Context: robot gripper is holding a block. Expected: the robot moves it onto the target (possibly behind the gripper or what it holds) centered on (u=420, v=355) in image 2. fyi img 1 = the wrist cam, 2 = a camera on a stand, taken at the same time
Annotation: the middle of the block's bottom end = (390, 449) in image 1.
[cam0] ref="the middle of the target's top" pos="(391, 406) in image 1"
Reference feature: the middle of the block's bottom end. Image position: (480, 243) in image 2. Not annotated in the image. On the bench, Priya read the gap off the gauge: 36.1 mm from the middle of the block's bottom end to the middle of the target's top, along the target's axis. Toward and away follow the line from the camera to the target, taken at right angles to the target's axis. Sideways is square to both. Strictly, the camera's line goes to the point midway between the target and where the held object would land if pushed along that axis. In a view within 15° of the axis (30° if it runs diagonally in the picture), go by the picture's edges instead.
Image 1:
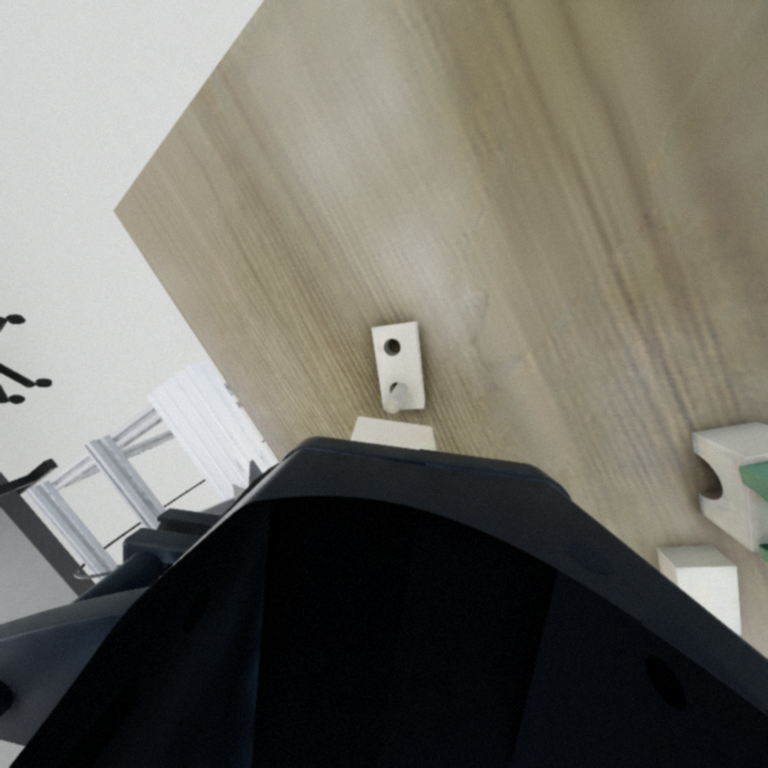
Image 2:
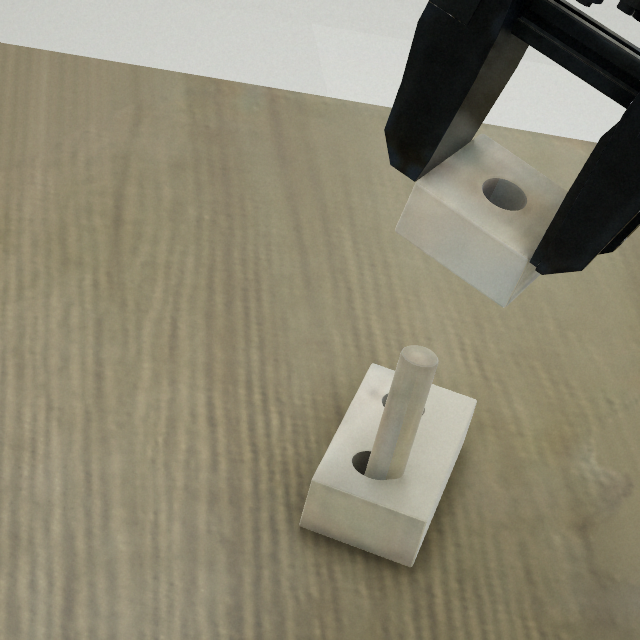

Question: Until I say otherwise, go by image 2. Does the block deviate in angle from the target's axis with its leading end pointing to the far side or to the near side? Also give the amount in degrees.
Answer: far side, 10°

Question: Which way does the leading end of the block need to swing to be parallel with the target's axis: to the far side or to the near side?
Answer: near side

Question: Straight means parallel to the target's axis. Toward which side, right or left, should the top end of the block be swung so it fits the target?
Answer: left

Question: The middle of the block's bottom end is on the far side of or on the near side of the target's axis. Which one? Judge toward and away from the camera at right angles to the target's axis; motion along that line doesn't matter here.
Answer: near side

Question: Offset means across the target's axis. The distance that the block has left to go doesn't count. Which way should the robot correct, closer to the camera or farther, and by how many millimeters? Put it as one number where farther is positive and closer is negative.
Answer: +6.2 mm
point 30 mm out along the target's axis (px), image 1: (378, 430)
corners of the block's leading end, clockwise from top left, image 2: (392, 232), (458, 180), (565, 253), (503, 310)
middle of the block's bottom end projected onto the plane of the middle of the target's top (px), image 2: (438, 375)
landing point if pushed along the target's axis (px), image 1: (403, 415)
